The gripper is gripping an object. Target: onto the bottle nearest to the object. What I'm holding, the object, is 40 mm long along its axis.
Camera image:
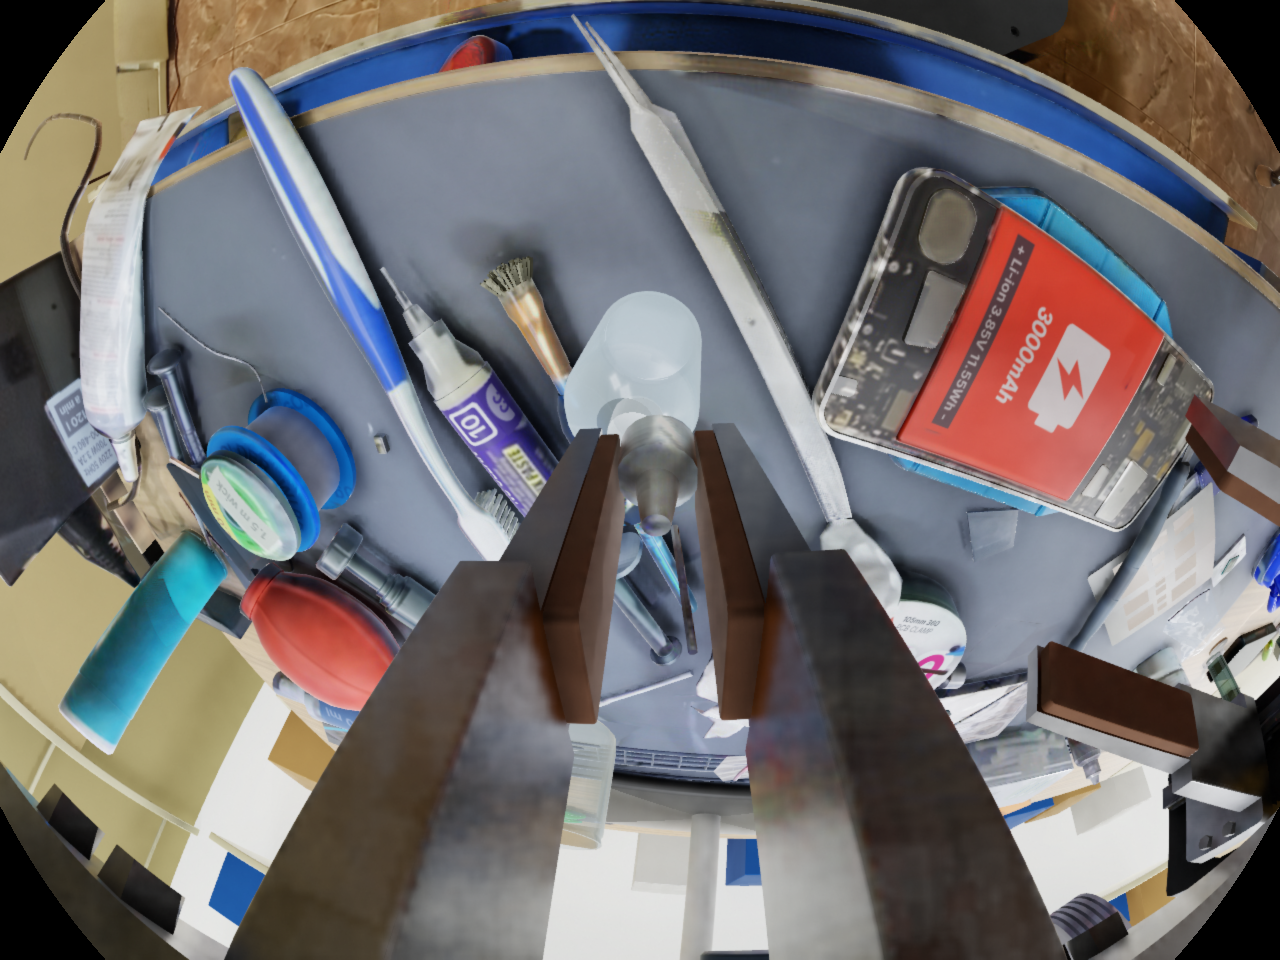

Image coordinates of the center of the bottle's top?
(634, 436)

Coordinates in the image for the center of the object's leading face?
(658, 447)

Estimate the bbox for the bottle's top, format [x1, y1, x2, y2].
[606, 412, 661, 458]

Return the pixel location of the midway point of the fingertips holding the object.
(658, 472)

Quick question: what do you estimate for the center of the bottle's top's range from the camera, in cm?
8.7 cm

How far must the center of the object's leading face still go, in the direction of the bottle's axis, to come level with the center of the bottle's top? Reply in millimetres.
3.3 mm

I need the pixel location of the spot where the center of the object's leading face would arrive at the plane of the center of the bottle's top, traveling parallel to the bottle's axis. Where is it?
(659, 437)

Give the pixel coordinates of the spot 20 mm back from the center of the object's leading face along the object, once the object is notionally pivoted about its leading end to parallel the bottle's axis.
(647, 526)

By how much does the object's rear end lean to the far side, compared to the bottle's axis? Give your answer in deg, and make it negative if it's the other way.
-1

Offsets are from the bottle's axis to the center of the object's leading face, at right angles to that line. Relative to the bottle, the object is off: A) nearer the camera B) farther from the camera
A

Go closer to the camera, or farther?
Farther.

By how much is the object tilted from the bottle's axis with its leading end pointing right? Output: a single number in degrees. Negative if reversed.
-3

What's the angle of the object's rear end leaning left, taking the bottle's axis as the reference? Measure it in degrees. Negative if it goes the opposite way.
-3

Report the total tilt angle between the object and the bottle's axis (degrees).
4
